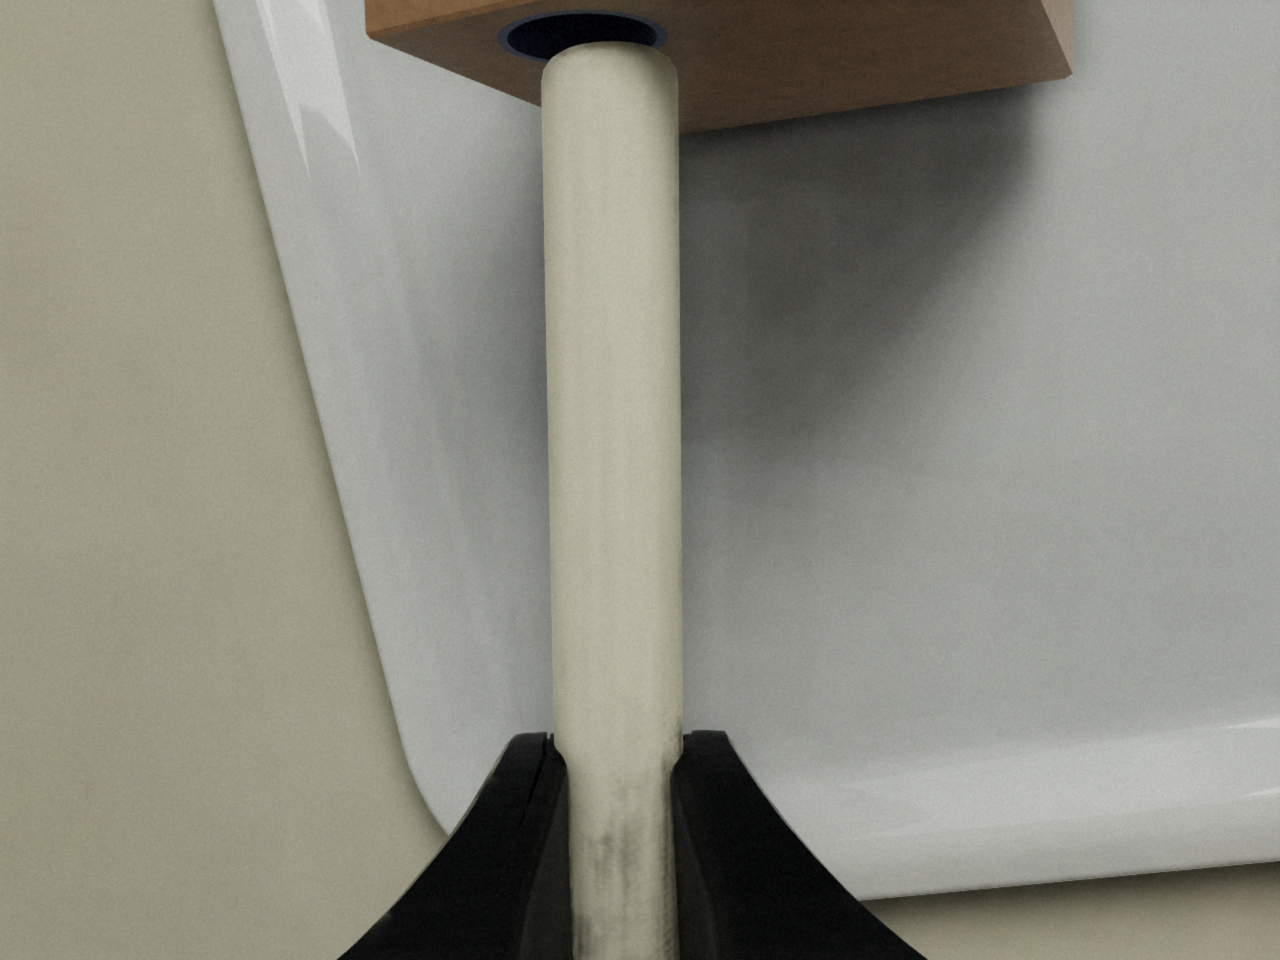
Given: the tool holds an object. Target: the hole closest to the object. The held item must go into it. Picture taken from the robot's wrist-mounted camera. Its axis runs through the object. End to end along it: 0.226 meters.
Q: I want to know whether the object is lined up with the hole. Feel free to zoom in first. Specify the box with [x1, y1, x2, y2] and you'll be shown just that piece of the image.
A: [260, 0, 840, 580]
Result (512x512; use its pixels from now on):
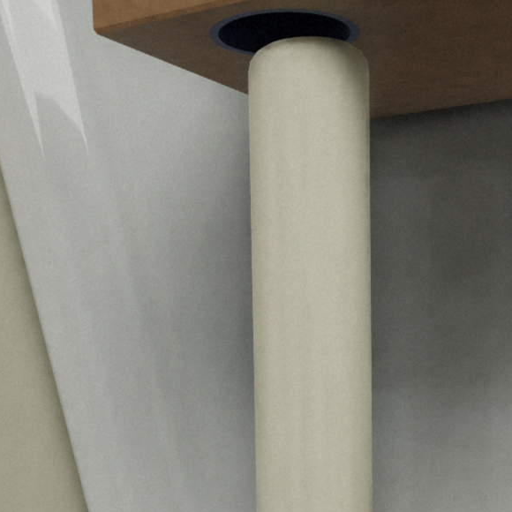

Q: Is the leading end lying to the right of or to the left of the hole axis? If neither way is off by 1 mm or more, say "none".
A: Right

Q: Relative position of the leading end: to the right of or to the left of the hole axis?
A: Right

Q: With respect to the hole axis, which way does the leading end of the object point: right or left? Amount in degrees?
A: 0 degrees

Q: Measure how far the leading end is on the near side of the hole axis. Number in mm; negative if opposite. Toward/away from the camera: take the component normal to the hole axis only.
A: 3.5

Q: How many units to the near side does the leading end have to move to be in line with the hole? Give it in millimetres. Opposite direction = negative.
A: -3.5

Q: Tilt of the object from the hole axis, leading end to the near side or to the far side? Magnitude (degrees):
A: 0 degrees

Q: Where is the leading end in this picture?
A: (308, 48)

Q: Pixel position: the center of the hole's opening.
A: (284, 34)

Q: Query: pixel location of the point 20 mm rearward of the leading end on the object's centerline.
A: (310, 220)

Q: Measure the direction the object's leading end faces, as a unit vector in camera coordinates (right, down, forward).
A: [-0.01, -1.00, -0.09]

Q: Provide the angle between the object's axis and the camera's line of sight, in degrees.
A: 73

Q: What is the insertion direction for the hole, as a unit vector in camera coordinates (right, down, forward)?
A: [-0.02, -1.00, -0.09]

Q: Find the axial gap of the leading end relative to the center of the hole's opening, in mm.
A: 2.7

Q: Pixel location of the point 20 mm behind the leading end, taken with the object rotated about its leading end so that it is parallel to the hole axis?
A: (311, 220)

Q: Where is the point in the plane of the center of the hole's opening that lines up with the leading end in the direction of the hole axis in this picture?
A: (307, 24)

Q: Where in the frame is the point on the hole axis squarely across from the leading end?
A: (285, 57)
